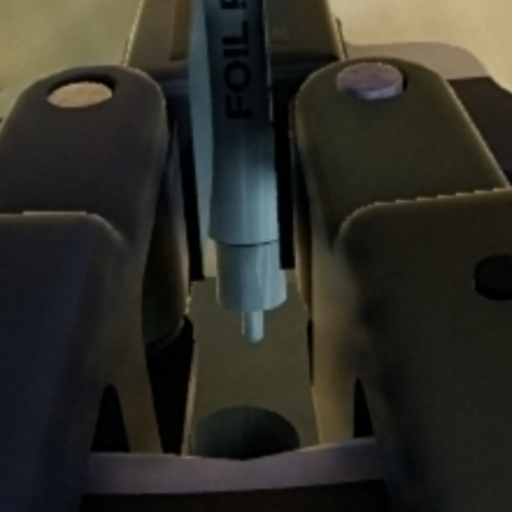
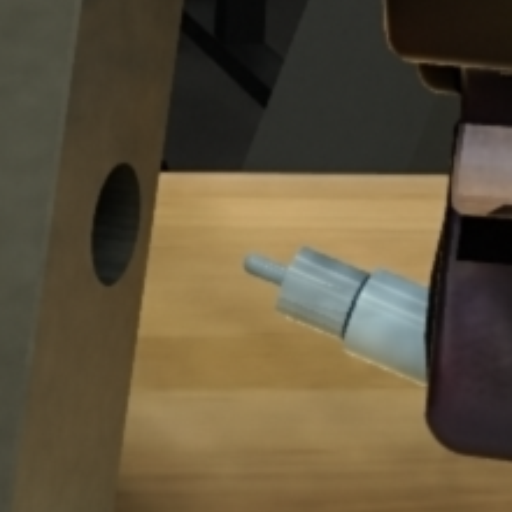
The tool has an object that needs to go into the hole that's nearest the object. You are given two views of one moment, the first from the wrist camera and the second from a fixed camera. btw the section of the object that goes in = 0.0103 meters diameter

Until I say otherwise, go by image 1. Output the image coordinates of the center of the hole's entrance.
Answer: (245, 441)
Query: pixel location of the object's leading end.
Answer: (253, 341)
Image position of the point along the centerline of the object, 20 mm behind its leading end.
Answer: (246, 189)
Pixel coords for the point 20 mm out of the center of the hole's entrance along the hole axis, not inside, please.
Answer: (254, 327)
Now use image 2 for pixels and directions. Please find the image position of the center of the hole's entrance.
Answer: (116, 224)
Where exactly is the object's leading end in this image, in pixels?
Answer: (244, 260)
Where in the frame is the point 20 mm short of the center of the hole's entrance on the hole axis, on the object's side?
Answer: (278, 247)
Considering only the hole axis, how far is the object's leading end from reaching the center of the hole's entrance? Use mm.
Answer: 16 mm
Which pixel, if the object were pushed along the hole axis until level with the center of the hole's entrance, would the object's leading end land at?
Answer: (114, 241)
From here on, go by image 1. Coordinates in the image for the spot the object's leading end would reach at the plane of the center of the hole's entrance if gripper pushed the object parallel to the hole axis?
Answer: (246, 431)
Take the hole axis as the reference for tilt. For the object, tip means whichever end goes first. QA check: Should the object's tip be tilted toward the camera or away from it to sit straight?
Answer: The tip should be tilted 15° away from the camera.
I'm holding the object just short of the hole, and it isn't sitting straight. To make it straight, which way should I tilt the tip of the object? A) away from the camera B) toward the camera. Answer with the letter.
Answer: A
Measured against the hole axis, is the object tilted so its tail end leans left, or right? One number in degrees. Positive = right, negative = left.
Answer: -6
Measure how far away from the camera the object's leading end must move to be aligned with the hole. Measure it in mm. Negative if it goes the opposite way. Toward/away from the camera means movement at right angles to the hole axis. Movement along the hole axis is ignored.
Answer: -2
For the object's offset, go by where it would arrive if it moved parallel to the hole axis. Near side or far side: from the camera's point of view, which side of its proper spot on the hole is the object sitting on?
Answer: Far side
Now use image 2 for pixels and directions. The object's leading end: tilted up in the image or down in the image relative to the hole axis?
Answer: Up
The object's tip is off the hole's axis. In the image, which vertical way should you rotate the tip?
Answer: Down
